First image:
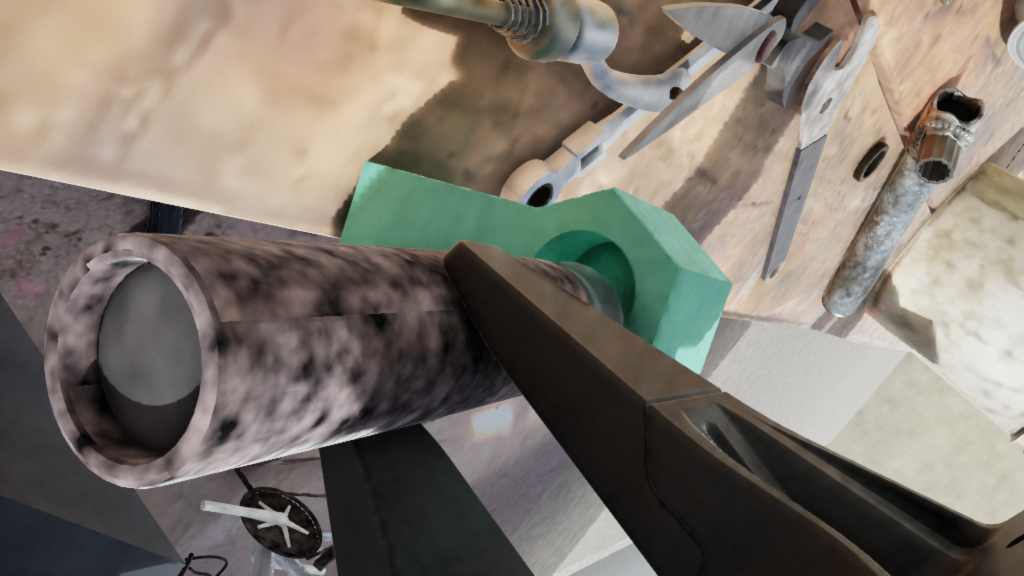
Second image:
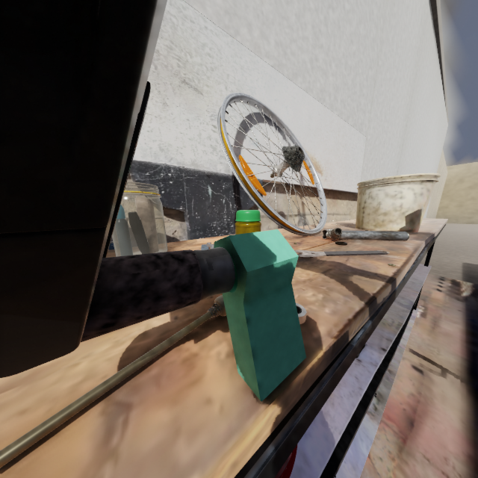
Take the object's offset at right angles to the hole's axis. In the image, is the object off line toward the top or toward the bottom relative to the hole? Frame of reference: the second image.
Toward the top
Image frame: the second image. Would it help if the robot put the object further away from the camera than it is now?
Yes
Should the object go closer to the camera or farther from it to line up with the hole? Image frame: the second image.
Farther
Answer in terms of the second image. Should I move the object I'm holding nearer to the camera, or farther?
I should move it farther.
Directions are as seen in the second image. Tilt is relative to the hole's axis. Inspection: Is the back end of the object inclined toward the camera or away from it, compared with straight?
The back end is inclined 4° toward the camera.
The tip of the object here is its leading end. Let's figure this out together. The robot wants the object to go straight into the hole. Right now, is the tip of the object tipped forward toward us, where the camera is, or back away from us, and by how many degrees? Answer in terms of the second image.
Back away from us, 4 degrees.
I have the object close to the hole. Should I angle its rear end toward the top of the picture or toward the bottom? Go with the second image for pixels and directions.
Bottom
